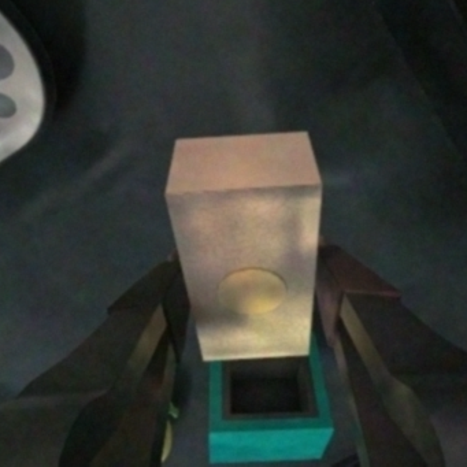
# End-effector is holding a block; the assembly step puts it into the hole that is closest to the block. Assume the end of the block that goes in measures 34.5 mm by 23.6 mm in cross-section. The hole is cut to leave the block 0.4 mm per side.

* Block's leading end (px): x=254, y=326
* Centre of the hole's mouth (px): x=267, y=385
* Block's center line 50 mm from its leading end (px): x=246, y=220
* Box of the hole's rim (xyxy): [229, 360, 309, 414]
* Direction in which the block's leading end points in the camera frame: [0.05, 0.77, 0.64]
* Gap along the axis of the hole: 62 mm
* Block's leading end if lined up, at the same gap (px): x=282, y=305
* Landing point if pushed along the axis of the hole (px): x=245, y=405
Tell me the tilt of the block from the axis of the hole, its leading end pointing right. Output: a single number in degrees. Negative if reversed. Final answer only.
6
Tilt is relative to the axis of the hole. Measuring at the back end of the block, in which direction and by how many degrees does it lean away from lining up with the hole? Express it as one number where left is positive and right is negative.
+6°
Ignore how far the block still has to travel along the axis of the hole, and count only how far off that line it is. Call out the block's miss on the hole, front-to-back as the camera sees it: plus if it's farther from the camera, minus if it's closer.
-11 mm
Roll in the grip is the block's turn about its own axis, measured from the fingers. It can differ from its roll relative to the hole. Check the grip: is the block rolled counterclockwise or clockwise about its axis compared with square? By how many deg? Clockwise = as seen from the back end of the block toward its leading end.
0°
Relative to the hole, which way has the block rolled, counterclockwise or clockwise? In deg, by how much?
Clockwise, 1°
